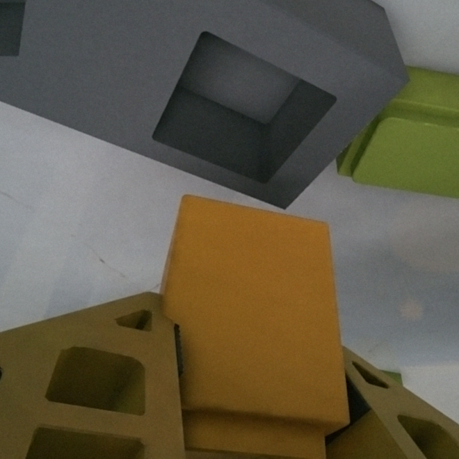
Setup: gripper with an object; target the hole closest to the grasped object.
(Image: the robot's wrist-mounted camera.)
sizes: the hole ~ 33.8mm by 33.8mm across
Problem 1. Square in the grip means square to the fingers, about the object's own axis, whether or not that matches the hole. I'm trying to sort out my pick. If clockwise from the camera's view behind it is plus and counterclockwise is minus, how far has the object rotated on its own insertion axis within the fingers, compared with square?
-12.7°
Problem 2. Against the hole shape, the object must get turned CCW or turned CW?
CW
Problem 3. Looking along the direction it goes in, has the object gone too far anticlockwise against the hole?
Yes
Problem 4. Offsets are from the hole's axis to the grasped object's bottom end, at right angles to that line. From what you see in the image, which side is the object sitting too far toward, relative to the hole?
The right
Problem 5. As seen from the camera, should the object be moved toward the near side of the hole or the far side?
near
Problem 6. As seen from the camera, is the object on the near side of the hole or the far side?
far
